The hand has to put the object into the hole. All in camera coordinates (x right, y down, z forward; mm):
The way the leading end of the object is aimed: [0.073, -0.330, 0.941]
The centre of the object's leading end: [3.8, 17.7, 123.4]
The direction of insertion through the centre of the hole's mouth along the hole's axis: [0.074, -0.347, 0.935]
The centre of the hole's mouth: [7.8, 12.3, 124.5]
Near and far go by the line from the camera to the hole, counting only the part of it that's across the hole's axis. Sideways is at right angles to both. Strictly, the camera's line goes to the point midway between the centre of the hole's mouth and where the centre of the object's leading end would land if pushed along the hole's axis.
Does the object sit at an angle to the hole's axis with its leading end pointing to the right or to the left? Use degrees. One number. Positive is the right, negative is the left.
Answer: 0
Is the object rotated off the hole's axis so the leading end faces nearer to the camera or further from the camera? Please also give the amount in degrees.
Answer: 1° further
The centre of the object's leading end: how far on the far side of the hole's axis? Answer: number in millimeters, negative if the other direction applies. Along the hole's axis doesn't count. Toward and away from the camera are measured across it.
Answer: 5
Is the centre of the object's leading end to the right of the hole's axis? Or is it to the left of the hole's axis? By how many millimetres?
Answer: 4 mm left
